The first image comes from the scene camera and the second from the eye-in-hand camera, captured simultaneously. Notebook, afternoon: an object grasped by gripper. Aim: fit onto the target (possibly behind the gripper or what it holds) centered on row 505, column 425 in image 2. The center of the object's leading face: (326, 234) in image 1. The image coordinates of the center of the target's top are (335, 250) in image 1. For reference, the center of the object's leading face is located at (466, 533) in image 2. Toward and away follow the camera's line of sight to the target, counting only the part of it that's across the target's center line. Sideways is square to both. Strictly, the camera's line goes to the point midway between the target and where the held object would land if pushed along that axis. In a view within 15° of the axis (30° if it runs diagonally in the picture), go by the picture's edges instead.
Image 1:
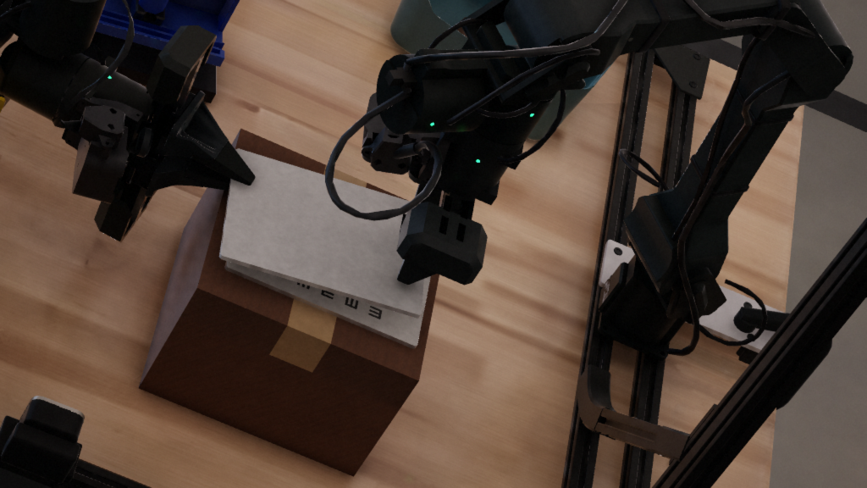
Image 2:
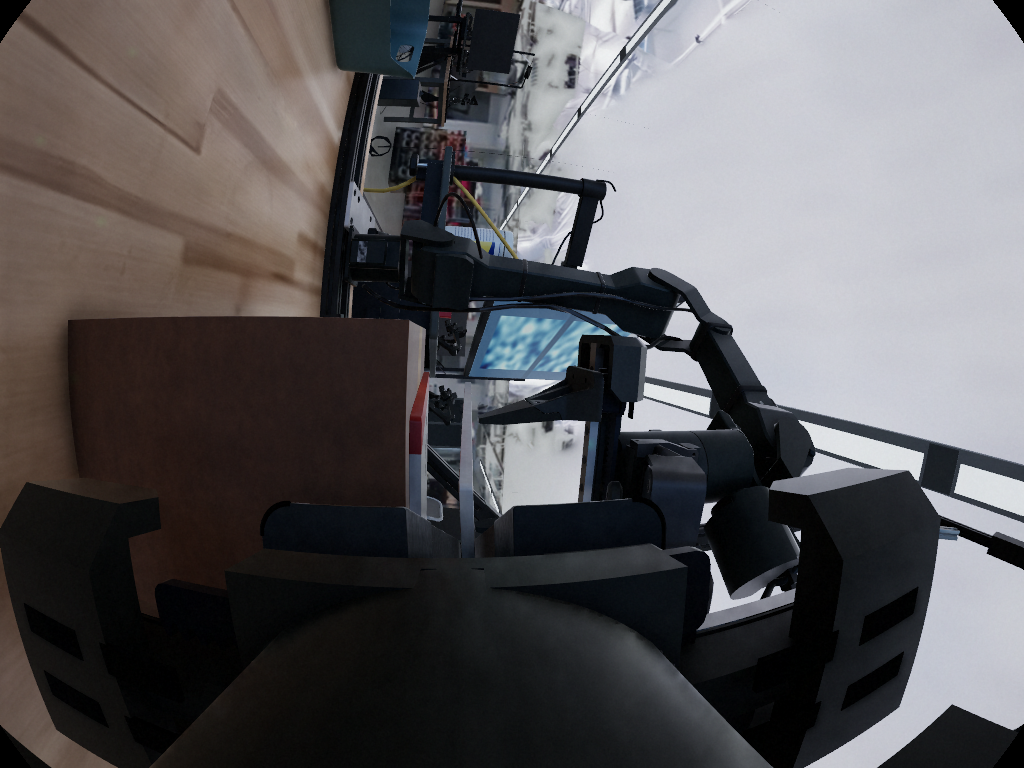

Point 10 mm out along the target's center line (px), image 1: (340, 242)
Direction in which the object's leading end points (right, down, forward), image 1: [-0.34, 0.69, 0.63]
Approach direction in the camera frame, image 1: [-0.41, 0.63, 0.66]
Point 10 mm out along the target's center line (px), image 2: (444, 505)
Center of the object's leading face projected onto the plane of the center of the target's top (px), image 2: (424, 533)
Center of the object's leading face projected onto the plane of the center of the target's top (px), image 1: (315, 251)
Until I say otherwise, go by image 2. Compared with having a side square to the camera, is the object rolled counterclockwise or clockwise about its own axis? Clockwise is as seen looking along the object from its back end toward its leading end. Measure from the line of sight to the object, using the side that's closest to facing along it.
Counterclockwise
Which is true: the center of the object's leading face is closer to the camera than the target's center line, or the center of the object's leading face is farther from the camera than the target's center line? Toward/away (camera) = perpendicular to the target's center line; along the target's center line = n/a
Closer
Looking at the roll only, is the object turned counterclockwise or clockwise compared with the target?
Counterclockwise
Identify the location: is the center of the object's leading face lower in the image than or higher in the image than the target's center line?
Lower
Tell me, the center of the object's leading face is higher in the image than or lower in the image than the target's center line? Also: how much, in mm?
15 mm lower
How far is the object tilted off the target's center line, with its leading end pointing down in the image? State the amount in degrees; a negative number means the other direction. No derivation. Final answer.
+1.0
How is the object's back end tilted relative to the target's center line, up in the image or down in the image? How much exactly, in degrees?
1.0 degrees up
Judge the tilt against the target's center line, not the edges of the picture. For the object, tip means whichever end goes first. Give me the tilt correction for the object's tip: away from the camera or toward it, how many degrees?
Toward the camera, 5.6°
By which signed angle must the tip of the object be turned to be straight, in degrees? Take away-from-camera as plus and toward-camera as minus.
-5.6°
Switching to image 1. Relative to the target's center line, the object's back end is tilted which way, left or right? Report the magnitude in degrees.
5.3 degrees left
